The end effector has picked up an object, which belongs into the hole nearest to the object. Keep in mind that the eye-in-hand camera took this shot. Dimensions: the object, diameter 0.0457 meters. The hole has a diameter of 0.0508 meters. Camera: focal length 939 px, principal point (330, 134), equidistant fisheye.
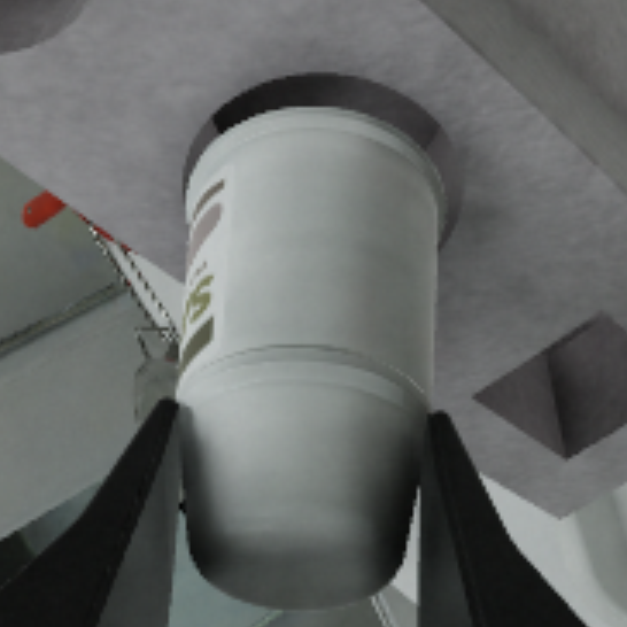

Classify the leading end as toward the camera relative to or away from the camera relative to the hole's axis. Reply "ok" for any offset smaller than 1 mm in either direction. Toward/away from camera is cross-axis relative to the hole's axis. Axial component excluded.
ok

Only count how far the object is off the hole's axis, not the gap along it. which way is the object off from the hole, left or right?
left

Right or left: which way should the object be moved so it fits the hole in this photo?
right

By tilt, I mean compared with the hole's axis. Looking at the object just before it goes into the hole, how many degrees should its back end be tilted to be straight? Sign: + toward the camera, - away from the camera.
+5.7°

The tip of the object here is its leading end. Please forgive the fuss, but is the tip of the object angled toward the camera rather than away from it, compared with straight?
Yes
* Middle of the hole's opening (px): (322, 196)
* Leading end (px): (316, 207)
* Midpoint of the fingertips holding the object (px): (309, 441)
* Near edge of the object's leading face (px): (320, 104)
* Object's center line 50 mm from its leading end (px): (305, 449)
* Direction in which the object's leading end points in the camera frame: [0.02, -0.63, 0.78]
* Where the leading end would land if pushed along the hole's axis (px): (316, 196)
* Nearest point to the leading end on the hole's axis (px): (322, 207)
